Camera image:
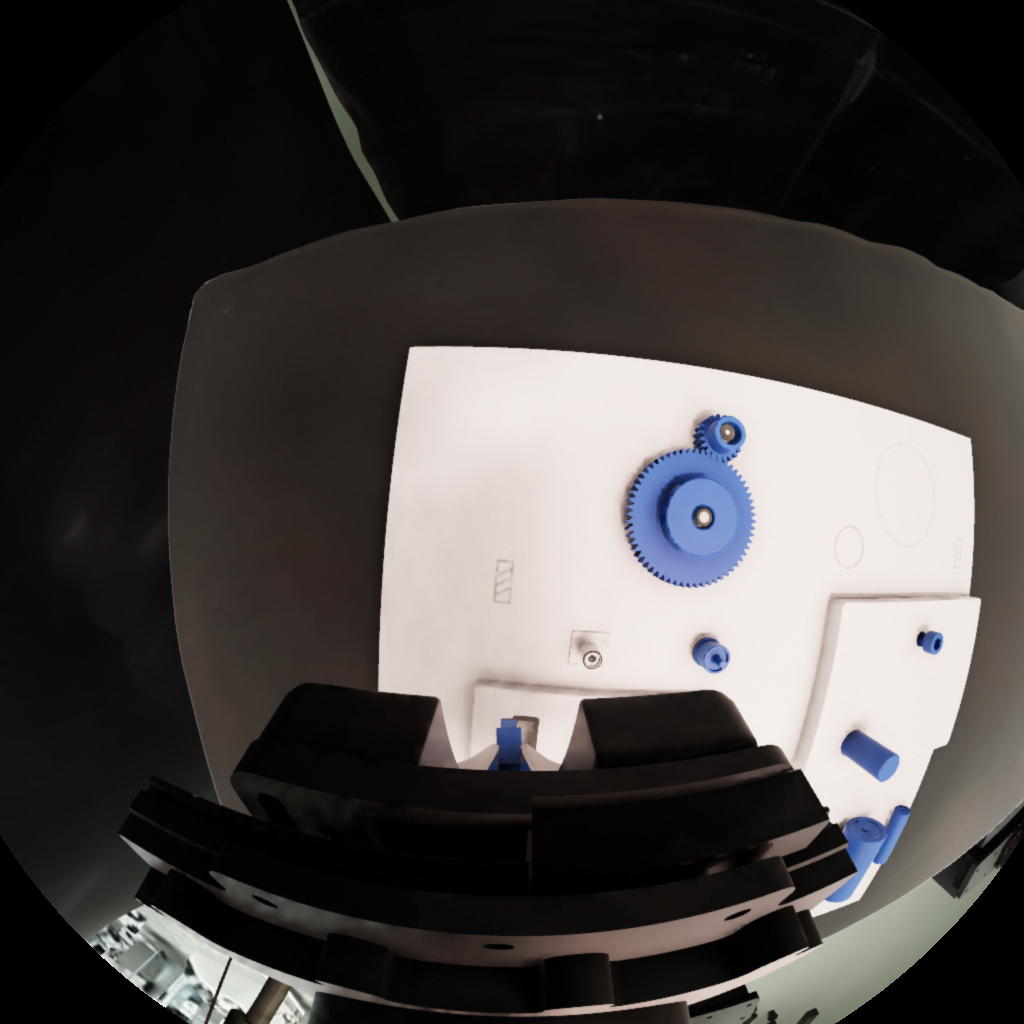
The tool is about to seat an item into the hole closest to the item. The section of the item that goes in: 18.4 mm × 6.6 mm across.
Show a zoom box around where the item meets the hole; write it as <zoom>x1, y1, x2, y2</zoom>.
<zoom>420, 630, 600, 810</zoom>
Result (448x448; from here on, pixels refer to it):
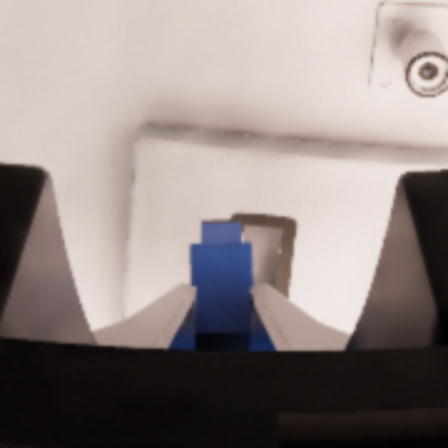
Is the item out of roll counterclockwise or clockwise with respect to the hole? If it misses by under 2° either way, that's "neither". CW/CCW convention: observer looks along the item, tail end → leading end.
counterclockwise
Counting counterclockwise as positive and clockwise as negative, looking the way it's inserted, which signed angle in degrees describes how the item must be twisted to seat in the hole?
-7°
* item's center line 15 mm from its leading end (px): (223, 315)
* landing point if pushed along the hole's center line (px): (233, 213)
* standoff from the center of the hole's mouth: 21.0 mm
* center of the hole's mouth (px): (258, 270)
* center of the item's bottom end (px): (222, 265)
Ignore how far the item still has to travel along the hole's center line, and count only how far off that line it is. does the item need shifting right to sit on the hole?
yes
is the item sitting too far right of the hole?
no
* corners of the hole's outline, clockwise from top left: (243, 224), (283, 228), (273, 314), (233, 310)
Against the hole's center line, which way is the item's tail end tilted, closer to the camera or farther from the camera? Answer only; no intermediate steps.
farther
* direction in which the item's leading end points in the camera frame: [-0.01, -0.04, 1.00]
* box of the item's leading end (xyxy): [200, 218, 244, 308]
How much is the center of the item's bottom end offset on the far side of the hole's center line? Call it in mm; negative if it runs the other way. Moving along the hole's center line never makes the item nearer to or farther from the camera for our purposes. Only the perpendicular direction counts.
-11.4
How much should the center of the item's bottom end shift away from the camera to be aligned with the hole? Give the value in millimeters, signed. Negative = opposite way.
11.4
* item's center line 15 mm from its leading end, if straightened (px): (213, 308)
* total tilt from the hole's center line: 7°
